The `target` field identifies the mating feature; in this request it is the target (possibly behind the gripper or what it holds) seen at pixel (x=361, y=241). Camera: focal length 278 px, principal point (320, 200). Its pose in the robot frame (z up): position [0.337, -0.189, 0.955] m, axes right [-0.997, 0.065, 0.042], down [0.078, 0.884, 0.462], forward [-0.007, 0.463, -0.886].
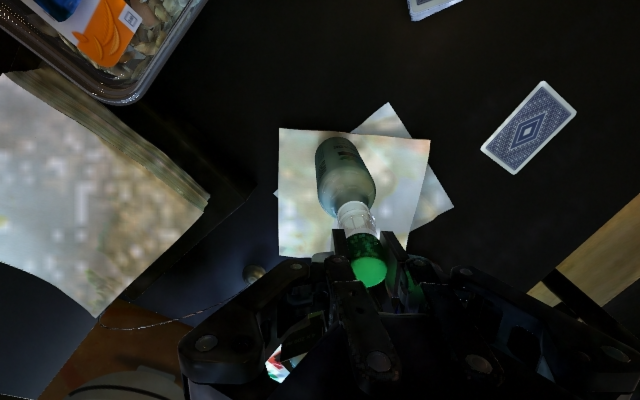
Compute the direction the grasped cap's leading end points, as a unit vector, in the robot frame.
[-0.01, -0.02, -1.00]
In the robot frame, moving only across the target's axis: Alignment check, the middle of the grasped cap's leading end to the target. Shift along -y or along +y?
-y
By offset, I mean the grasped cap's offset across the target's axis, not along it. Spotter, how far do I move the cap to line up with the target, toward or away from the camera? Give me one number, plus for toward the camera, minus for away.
+3.7 mm
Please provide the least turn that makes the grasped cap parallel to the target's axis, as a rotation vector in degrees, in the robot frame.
[1, -1, 0]
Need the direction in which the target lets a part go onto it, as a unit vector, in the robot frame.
[0.00, 0.00, -1.00]
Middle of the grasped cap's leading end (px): (360, 249)
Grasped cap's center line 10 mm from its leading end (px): (363, 260)
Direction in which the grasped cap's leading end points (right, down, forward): [-0.03, -0.48, 0.88]
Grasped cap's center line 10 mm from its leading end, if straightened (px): (363, 260)
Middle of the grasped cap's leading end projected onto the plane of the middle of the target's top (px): (360, 247)
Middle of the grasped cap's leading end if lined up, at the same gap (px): (362, 243)
